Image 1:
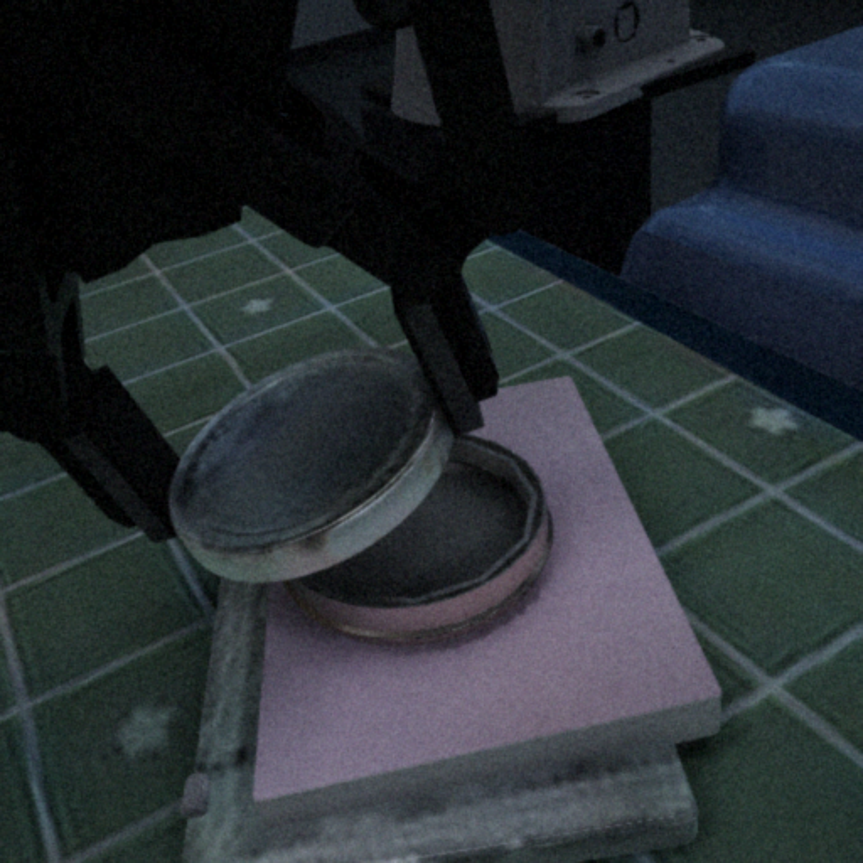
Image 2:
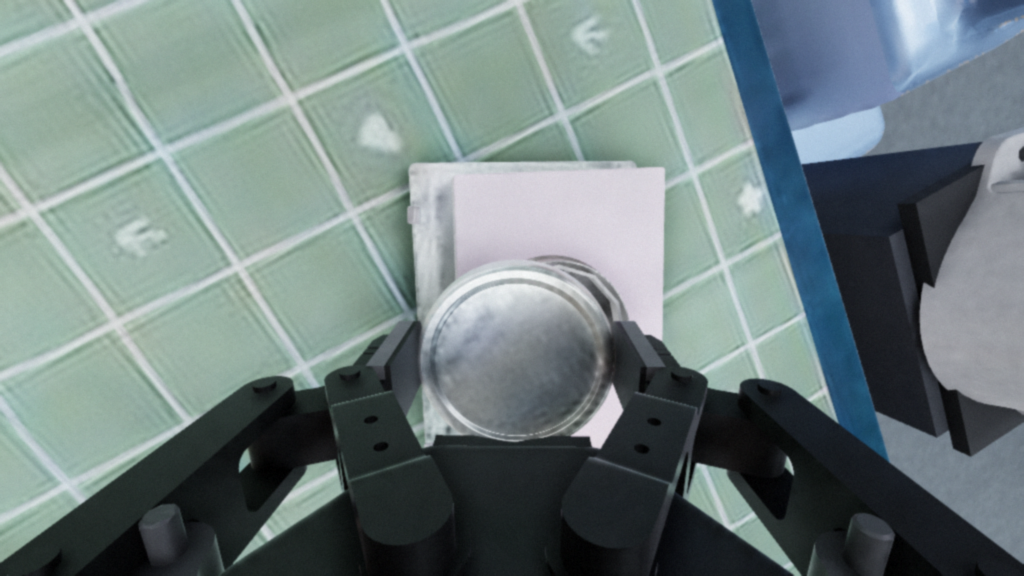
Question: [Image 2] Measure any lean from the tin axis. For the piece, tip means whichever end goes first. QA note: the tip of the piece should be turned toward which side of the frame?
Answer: Left
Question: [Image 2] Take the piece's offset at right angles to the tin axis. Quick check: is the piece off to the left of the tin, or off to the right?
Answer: It's off to the left.
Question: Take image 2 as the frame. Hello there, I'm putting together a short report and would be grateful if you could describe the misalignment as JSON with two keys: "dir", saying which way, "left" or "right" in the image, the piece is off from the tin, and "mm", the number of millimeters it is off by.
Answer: {"dir": "left", "mm": 19.3}
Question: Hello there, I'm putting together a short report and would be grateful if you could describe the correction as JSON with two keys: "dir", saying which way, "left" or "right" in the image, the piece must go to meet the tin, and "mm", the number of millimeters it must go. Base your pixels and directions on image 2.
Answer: {"dir": "right", "mm": 19.3}
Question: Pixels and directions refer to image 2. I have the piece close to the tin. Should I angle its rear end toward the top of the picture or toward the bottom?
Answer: Top
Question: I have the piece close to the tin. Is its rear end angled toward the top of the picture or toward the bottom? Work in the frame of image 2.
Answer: Bottom
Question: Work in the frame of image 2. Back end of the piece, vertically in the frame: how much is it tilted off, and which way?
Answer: 3°, down
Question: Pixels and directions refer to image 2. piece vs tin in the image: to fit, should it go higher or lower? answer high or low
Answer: low
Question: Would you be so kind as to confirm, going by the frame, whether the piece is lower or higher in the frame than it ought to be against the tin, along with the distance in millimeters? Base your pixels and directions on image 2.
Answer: Higher, 1.3 mm
